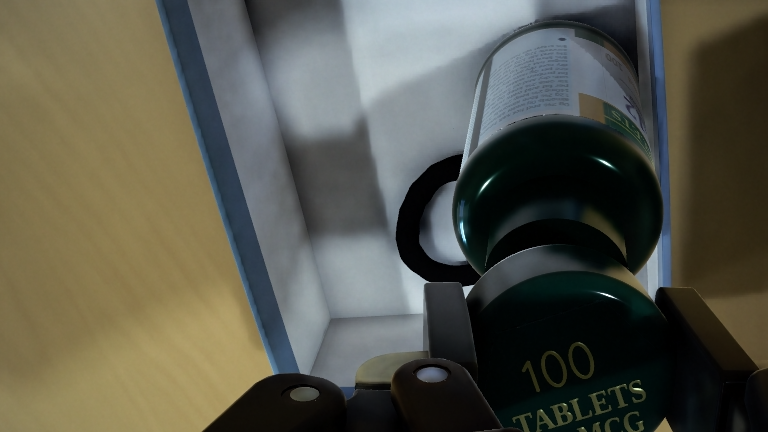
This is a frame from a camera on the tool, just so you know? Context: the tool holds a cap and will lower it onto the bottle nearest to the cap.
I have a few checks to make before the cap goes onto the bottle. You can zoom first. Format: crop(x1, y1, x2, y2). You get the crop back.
crop(420, 112, 740, 432)
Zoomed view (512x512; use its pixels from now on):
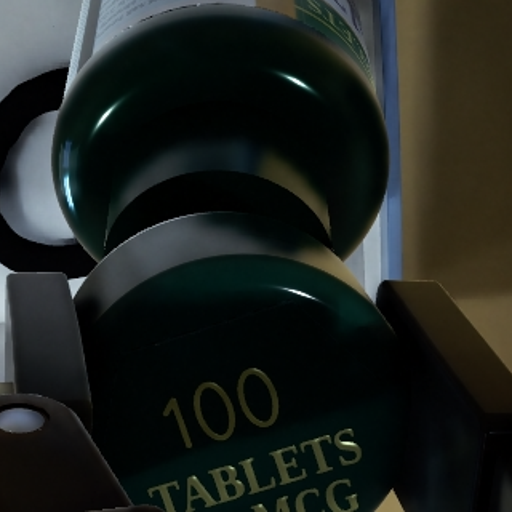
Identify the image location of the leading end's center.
[215, 360]
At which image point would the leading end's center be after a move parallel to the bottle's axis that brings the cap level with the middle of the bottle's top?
[215, 268]
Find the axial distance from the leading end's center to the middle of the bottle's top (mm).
20.0 mm
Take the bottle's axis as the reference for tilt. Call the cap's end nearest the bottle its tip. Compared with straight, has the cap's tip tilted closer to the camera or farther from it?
Farther from the camera.
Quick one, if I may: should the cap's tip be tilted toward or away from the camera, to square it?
Toward
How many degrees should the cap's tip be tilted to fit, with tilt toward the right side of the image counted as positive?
8.4°
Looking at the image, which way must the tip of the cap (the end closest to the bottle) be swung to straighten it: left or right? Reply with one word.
right
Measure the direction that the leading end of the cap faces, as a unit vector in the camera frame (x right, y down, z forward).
[0.04, -0.29, 0.96]
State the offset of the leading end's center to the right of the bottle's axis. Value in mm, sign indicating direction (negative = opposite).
-0.2
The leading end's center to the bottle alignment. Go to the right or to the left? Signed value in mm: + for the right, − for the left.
+0.2
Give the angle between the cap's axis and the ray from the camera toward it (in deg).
26.2°
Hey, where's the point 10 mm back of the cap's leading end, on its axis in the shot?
[228, 396]
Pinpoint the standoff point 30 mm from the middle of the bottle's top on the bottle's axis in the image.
[217, 412]
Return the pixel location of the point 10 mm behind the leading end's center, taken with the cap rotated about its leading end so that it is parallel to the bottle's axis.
[215, 413]
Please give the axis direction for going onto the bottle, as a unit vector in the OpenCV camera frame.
[0.17, -0.51, 0.84]
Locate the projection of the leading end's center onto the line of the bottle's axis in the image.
[216, 359]
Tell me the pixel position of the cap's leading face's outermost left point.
[55, 365]
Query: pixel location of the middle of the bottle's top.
[216, 267]
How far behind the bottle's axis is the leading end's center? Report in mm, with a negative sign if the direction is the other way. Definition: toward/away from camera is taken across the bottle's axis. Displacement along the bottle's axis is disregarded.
+0.1
